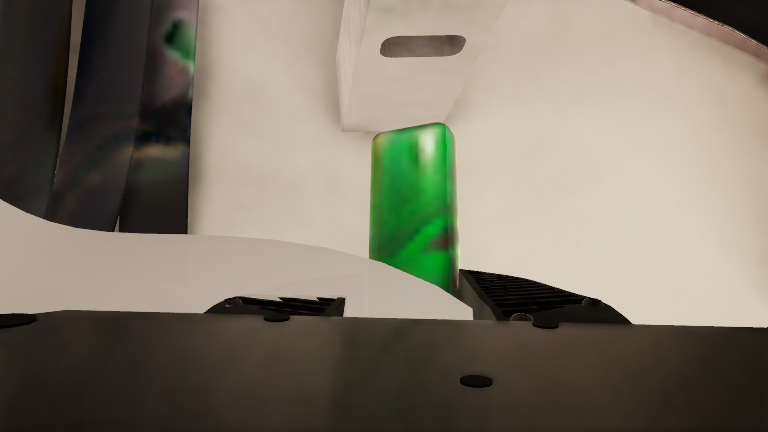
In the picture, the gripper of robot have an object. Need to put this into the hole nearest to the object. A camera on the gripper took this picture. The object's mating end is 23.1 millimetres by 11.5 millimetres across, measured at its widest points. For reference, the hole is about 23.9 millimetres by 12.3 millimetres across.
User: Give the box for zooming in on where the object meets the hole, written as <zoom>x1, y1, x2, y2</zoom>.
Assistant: <zoom>260, 0, 600, 340</zoom>
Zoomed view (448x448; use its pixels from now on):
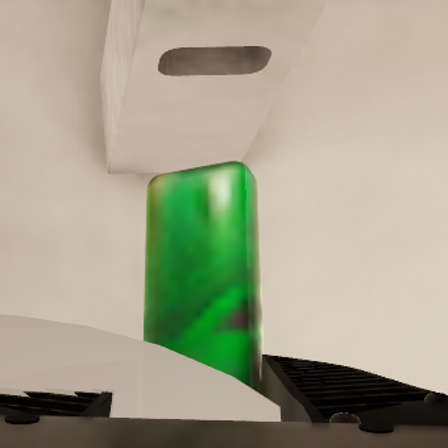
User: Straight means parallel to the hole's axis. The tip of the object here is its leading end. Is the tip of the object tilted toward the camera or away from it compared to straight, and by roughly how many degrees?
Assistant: Away from the camera, 8°
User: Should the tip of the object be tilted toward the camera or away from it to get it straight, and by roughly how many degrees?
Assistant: Toward the camera, 8°
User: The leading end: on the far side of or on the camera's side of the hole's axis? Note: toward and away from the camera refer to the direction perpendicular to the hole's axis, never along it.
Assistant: far side
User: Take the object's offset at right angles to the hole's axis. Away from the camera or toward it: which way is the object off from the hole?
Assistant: away
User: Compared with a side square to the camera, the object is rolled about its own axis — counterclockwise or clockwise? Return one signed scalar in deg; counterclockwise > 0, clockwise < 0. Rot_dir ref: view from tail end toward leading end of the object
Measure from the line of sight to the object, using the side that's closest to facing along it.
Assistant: 21
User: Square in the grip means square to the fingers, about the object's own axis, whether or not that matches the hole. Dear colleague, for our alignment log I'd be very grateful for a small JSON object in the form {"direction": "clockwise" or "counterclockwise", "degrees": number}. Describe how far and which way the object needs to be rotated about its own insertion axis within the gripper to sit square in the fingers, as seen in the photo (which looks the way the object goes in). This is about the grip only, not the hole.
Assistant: {"direction": "clockwise", "degrees": 21}
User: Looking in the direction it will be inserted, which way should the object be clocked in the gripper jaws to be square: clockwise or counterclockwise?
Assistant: Clockwise
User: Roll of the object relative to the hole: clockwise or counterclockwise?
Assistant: counterclockwise
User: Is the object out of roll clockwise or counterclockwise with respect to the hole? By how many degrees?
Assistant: counterclockwise, 31°
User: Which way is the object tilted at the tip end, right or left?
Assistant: Right
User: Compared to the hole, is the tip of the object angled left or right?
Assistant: Right.
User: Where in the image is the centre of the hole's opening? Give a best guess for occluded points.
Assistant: (214,61)
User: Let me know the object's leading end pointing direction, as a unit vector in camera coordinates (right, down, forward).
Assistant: [0.03, -0.92, 0.38]
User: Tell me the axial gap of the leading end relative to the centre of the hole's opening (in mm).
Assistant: 23.6 mm
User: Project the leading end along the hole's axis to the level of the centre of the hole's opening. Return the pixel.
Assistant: (190,71)
